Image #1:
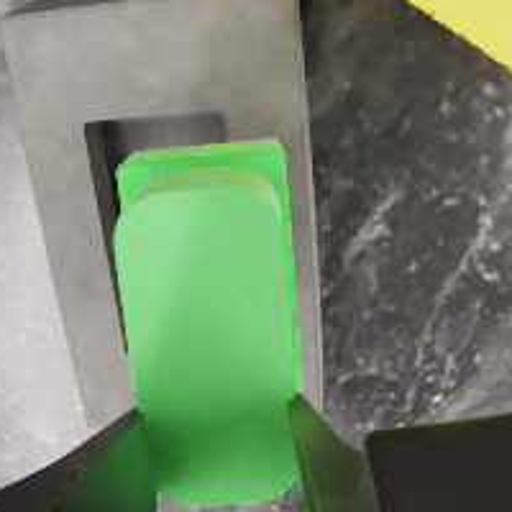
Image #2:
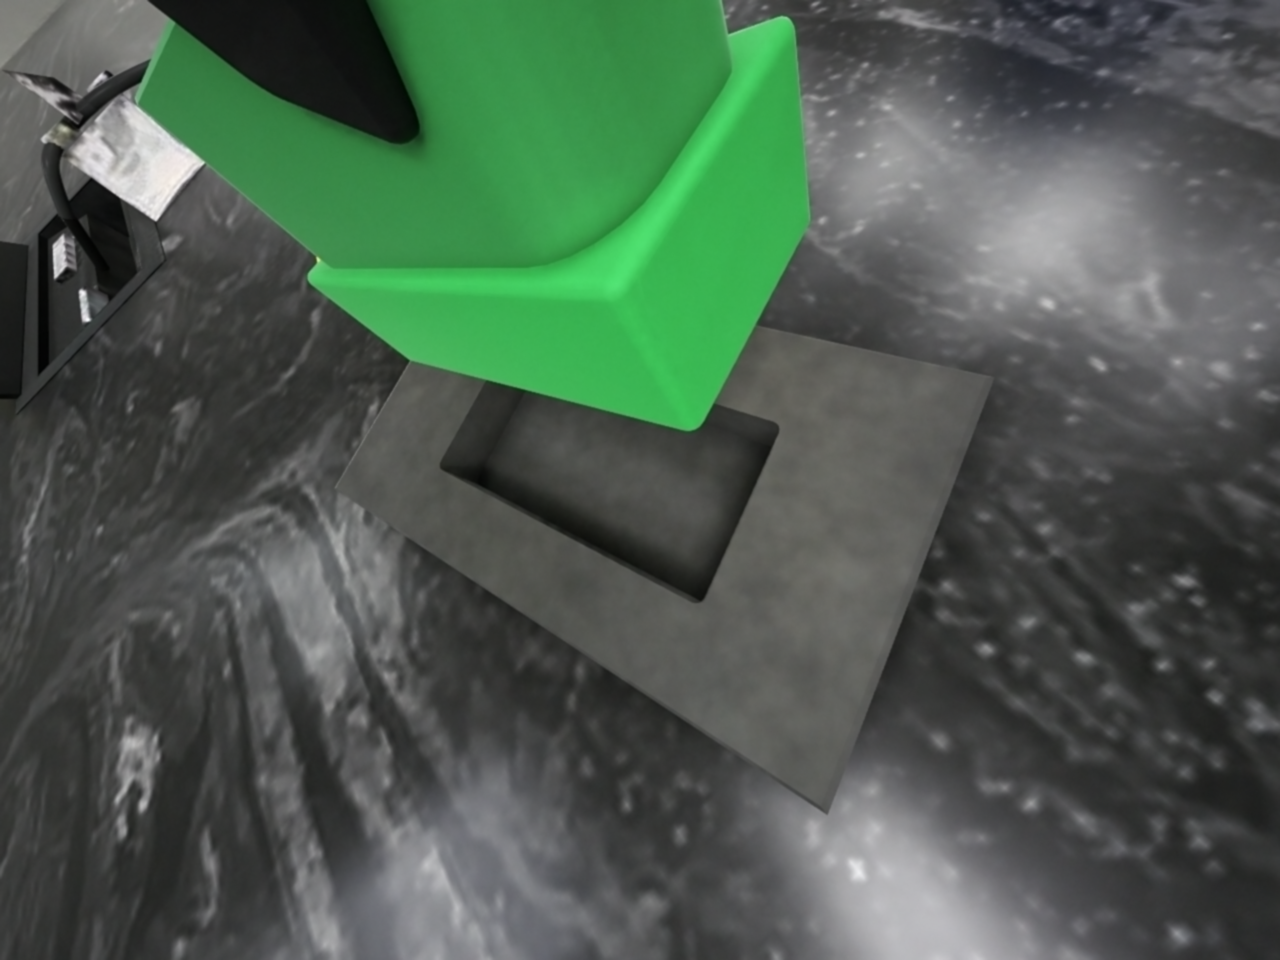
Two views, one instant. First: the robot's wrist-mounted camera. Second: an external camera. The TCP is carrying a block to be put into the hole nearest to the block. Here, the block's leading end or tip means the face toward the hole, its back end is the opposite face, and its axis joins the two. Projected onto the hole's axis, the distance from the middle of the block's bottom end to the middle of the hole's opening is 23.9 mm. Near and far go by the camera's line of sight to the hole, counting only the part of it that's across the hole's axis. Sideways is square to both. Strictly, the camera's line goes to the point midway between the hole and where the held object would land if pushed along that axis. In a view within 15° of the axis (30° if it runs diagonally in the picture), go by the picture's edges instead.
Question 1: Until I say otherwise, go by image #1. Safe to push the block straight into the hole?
No. Swing the block's back end 12.5° further from the camera, pivoting on its leading end. Move the block 14.1 mm to the left and 6.3 mm further from the camera. Then slide it straight in.
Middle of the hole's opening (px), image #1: (170, 244)
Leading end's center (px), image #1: (219, 289)
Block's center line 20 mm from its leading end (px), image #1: (215, 322)
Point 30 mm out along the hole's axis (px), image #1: (144, 306)
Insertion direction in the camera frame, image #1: [0.16, -0.46, 0.87]
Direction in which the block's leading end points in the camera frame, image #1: [0.07, -0.28, 0.96]
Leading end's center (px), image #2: (565, 304)
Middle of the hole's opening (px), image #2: (587, 448)
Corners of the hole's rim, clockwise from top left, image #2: (508, 340), (782, 424), (700, 607), (437, 467)
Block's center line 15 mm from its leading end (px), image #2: (497, 209)
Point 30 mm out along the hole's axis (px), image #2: (491, 370)
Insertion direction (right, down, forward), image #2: [0.31, 0.28, 0.91]
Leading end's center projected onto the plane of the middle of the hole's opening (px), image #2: (620, 382)
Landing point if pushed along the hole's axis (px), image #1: (232, 241)
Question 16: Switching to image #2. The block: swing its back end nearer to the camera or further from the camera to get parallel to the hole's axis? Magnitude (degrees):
12.5° nearer
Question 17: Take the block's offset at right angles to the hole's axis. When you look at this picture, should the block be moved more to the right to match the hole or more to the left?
left
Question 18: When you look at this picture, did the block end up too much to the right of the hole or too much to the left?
right
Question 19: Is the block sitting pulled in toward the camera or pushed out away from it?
Pushed out away from the camera, 6.2 mm.
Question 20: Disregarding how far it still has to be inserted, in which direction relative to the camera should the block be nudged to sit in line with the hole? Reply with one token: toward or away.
toward
